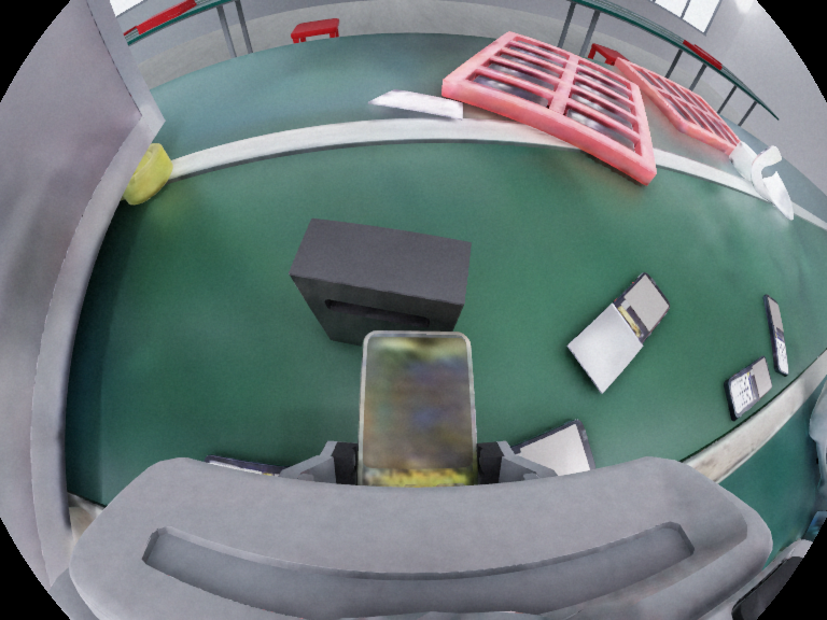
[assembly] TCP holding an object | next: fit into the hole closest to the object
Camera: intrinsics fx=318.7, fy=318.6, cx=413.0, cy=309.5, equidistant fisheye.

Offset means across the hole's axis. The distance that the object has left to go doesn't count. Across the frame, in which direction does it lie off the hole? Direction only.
right

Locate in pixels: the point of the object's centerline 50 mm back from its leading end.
(417, 428)

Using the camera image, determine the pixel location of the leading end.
(416, 333)

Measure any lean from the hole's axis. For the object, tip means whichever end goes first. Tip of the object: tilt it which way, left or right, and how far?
10° to the right

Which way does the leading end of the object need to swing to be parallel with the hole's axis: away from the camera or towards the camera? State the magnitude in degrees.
Towards, 6°

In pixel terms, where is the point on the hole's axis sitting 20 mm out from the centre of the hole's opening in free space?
(368, 348)

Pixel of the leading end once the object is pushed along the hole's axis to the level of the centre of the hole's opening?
(419, 321)

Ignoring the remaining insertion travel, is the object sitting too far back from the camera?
No.

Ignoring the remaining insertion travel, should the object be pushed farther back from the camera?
Yes.

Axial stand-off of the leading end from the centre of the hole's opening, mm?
7.4 mm

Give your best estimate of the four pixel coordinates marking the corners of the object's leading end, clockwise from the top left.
(369, 328), (464, 329), (460, 338), (370, 336)

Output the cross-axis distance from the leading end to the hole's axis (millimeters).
23.8 mm
